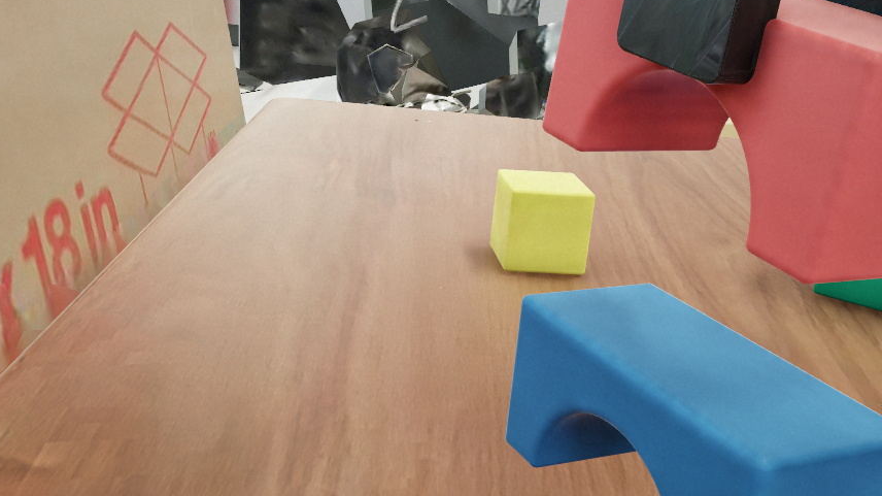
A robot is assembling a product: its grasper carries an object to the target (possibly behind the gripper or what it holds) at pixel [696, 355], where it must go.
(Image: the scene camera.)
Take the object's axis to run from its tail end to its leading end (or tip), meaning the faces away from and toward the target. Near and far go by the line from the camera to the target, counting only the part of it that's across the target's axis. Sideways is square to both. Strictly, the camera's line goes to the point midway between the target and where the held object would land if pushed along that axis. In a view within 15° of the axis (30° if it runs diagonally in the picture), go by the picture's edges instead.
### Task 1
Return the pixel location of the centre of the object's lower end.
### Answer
x=726, y=194
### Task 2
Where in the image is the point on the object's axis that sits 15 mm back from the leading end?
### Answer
x=752, y=99
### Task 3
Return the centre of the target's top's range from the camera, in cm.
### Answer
17.9 cm
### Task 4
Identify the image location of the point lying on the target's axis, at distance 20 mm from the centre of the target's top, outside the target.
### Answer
x=717, y=235
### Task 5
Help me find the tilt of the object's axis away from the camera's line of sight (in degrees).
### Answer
73
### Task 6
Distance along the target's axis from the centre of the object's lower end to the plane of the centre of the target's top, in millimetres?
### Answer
26.4 mm
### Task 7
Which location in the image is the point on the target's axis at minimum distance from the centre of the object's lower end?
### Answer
x=724, y=195
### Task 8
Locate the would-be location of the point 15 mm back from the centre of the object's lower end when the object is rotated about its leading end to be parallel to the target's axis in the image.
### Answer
x=743, y=96
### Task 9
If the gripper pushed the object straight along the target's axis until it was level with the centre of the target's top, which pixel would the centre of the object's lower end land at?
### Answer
x=698, y=353
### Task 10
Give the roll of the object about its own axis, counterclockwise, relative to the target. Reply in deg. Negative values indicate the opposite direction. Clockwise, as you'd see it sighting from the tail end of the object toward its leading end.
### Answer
2
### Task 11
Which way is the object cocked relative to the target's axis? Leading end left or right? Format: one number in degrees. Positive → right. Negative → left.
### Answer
-5
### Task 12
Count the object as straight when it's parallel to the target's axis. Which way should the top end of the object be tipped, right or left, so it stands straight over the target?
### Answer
It should be tipped left.
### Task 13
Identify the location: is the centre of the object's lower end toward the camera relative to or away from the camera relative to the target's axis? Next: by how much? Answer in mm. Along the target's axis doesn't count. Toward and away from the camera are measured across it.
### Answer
0.8 mm away
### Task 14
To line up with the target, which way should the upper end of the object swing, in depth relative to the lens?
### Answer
Away from the lens
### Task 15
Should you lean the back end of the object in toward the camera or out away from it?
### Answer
away
